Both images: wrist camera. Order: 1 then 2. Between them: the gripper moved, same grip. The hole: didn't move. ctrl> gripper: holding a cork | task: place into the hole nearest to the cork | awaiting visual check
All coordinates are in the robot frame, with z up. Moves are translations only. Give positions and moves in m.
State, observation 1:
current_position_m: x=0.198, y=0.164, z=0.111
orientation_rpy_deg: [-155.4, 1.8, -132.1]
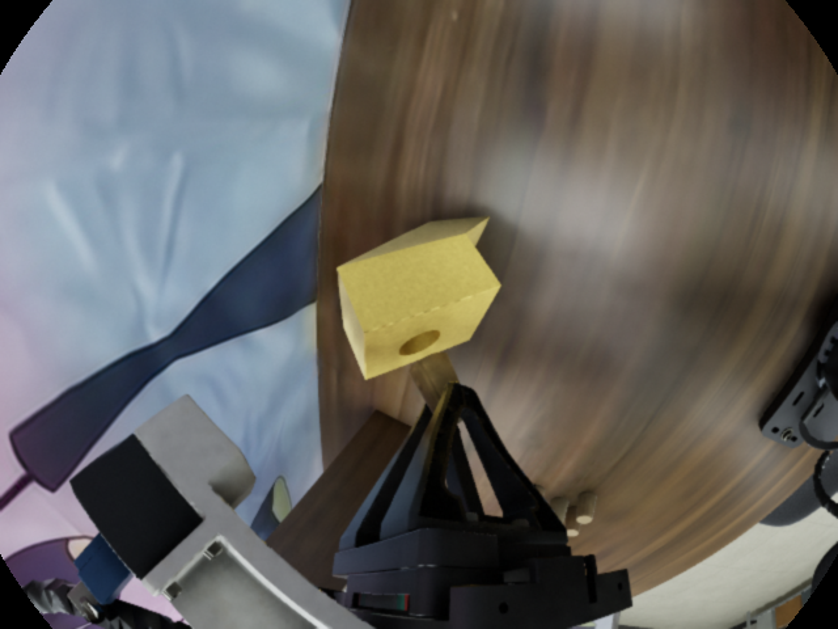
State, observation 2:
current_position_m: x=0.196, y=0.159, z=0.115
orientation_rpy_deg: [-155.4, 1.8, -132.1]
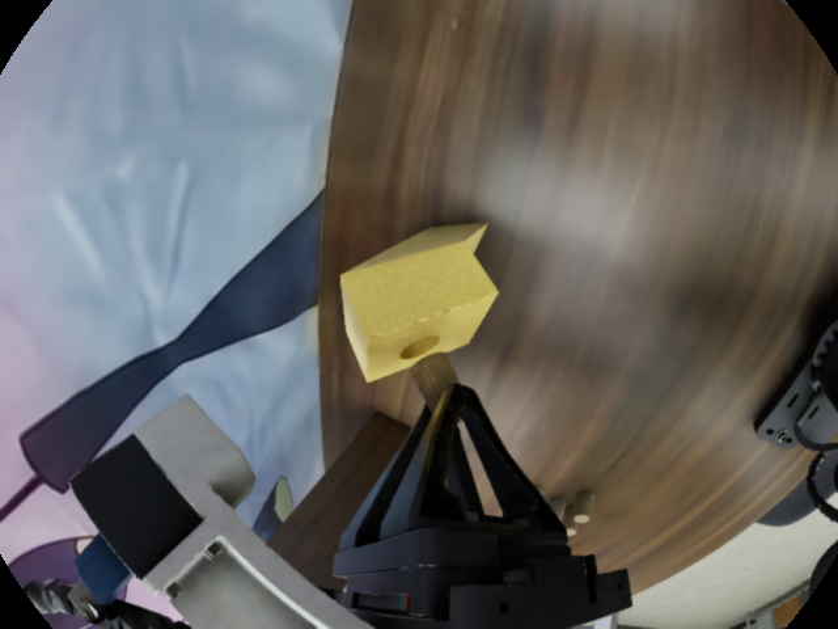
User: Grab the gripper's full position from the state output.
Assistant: x=0.196, y=0.159, z=0.115
